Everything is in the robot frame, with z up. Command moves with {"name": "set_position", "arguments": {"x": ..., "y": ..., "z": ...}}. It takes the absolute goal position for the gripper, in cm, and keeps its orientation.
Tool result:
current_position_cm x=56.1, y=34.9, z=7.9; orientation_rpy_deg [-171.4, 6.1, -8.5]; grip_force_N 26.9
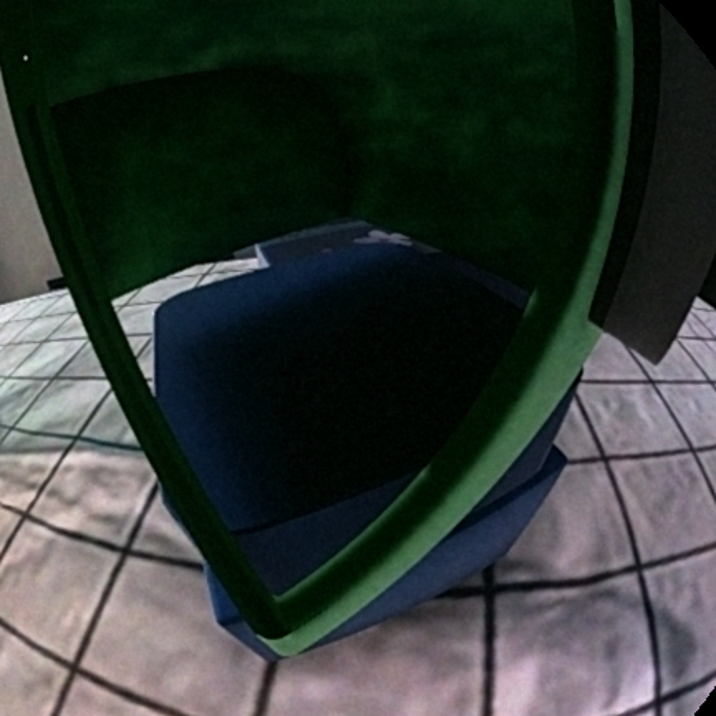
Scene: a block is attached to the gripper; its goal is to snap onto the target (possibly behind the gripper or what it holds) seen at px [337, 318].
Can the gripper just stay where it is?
{"name": "set_position", "arguments": {"x": 56.1, "y": 34.9, "z": 7.9}}

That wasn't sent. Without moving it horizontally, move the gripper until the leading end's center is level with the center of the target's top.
{"name": "set_position", "arguments": {"x": 56.1, "y": 34.9, "z": 7.5}}

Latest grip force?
26.9 N
